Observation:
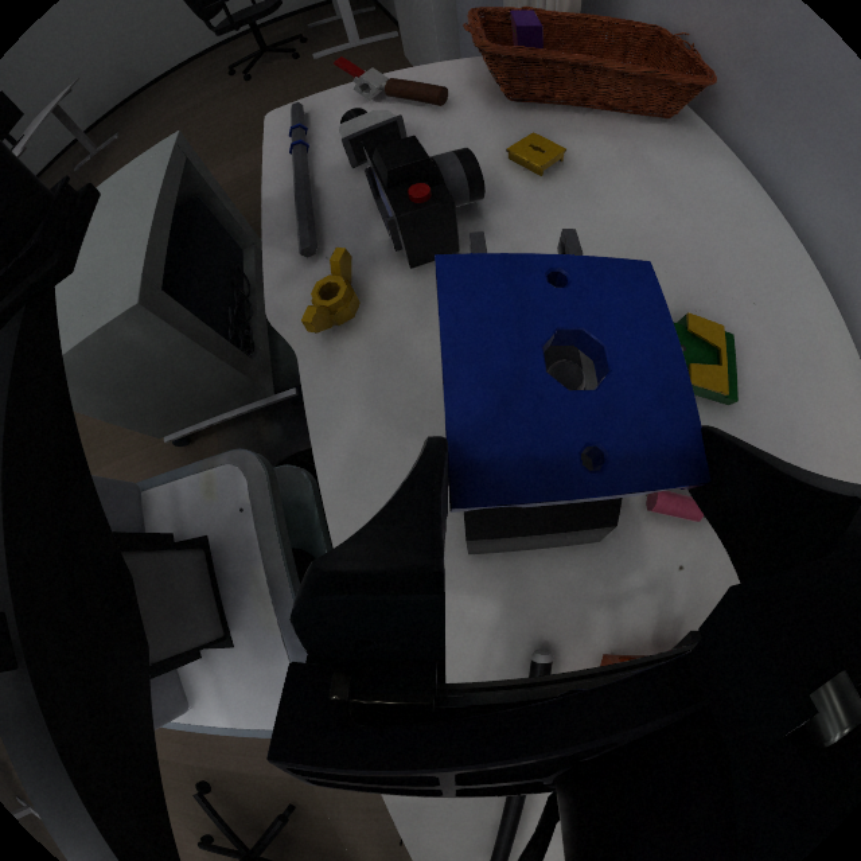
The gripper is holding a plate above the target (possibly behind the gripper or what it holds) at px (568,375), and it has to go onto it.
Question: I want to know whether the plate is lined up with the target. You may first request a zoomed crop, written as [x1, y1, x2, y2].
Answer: [380, 280, 750, 650]
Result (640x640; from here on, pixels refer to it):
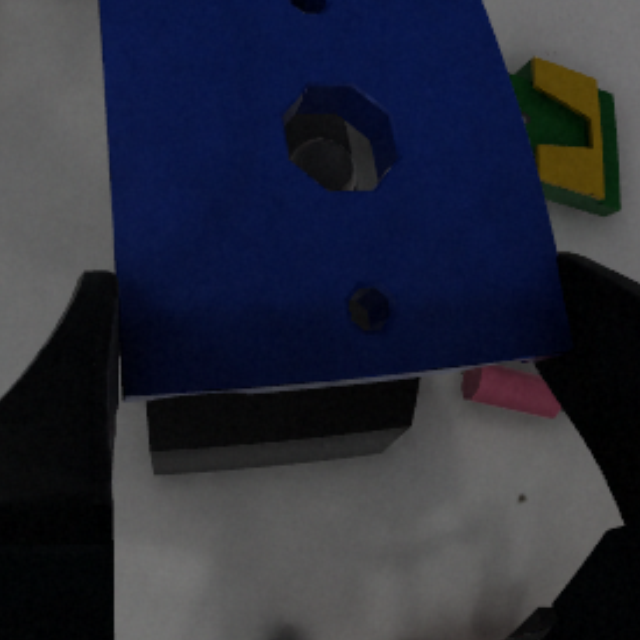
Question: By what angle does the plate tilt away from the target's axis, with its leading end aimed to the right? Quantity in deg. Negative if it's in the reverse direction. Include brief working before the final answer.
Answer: Leading end at [324, 162]
10 mm back along its center line: [338, 140]
If it were straight, that would be at [335, 143]
The difference has a component of 3.8 px to the right
At about 4.97 px/mm, that's 3.8 / 4.97 = 0.8 mm
Its top leans asin(0.8 / 10) = 5° that way, so its leading end points to the left
Answer: -5
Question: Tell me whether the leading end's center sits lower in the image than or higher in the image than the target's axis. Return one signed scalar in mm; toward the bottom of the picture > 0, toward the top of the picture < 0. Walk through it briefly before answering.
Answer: Leading end at [324, 162], target at [327, 164]
Gap along the axis ≈ 11.2 mm
Pushed straight on, it lands at [313, 180]
Its miss has a component of 15.4 px toward the bottom of the picture
Scale that way ≈ 4.29 px/mm
Offset = 15.4 / 4.29 = 3.6 mm
Answer: 3.6
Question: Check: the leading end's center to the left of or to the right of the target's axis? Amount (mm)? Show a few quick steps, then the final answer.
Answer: Leading end at [324, 162], target at [327, 164]
Gap along the axis ≈ 11.2 mm
Pushed straight on, it lands at [313, 180]
Its miss has a component of 15.4 px to the left
Scale that way ≈ 4.33 px/mm
Offset = 15.4 / 4.33 = 3.6 mm
Answer: Left, 3.6 mm
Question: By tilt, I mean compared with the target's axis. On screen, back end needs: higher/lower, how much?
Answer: Lower, 4°
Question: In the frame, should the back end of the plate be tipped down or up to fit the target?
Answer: down
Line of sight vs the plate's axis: 30°
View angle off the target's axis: 25°
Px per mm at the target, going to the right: 4.3
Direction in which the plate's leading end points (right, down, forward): [0.03, 0.28, 0.96]
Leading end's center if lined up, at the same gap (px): [338, 145]
